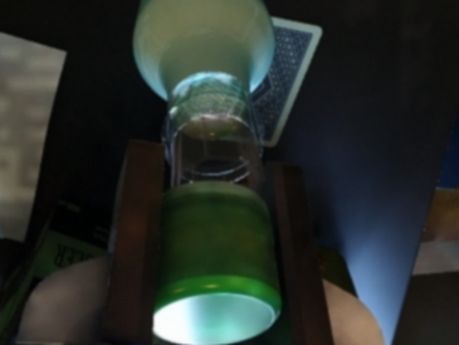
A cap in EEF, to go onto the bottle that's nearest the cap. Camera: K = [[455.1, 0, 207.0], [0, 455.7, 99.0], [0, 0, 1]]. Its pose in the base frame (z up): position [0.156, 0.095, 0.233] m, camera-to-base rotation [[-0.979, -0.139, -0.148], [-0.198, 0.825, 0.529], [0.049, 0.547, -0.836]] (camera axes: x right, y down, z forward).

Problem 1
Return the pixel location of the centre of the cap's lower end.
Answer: (206, 218)
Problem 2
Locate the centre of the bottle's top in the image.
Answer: (218, 190)
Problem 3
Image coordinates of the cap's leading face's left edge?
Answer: (143, 223)
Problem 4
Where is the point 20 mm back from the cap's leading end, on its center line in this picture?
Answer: (212, 318)
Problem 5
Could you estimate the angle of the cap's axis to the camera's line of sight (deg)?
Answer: 56°
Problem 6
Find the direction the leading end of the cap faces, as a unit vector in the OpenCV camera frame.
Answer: [-0.05, -0.66, 0.74]
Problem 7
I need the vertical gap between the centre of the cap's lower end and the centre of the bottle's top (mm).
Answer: 6 mm
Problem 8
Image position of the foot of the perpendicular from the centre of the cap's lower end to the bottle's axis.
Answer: (220, 209)
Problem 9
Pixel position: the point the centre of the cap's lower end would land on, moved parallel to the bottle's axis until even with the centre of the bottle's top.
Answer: (205, 198)
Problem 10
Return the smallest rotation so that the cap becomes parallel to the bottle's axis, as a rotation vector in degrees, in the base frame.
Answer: [8, 2, 0]
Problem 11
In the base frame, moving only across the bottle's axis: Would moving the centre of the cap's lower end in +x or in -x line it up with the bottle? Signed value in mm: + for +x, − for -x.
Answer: -2
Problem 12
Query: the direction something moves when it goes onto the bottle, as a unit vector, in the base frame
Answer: [0.00, 0.00, -1.00]
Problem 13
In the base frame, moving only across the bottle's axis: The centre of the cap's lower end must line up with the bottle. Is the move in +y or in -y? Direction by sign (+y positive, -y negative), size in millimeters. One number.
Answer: -3
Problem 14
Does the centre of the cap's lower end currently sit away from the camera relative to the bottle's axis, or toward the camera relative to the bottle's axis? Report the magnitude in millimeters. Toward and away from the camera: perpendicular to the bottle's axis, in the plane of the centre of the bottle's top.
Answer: away, 2 mm
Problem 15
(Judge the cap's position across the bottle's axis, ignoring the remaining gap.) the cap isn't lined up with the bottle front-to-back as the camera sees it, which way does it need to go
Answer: forward, toward the camera
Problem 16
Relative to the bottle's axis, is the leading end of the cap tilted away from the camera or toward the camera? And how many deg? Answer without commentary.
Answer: toward, 9°
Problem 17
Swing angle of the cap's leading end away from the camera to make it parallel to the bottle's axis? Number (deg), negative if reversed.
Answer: +9
